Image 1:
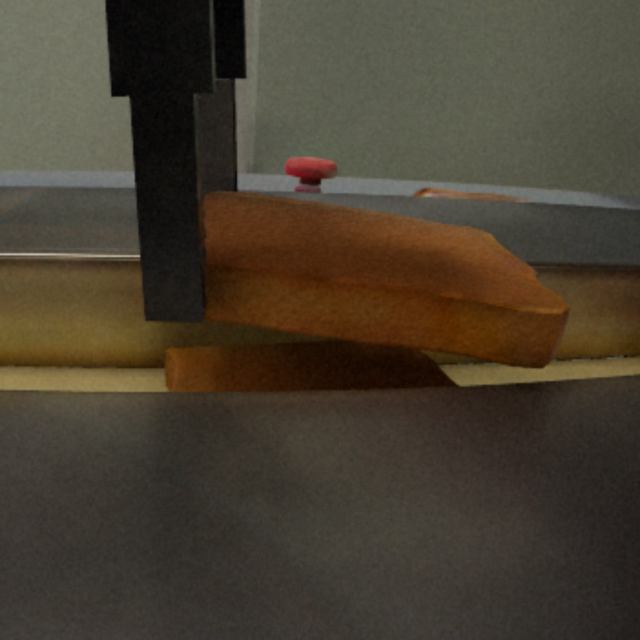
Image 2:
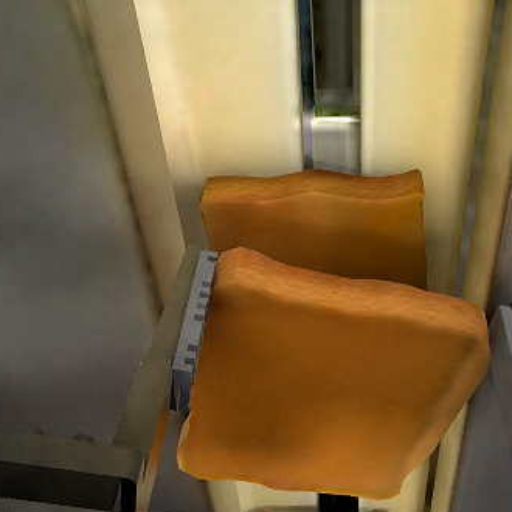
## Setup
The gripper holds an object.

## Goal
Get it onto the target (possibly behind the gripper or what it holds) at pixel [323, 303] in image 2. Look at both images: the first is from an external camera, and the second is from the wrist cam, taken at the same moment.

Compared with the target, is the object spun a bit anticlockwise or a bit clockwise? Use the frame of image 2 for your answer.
clockwise
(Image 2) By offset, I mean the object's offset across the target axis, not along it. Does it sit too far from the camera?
Yes.
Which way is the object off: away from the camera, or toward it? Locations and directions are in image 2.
away
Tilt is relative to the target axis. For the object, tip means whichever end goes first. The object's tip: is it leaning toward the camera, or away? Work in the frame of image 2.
toward
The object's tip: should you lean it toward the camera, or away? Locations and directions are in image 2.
away
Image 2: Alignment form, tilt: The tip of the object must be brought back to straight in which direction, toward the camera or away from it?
The tip must be brought back 3.4° away from the camera.
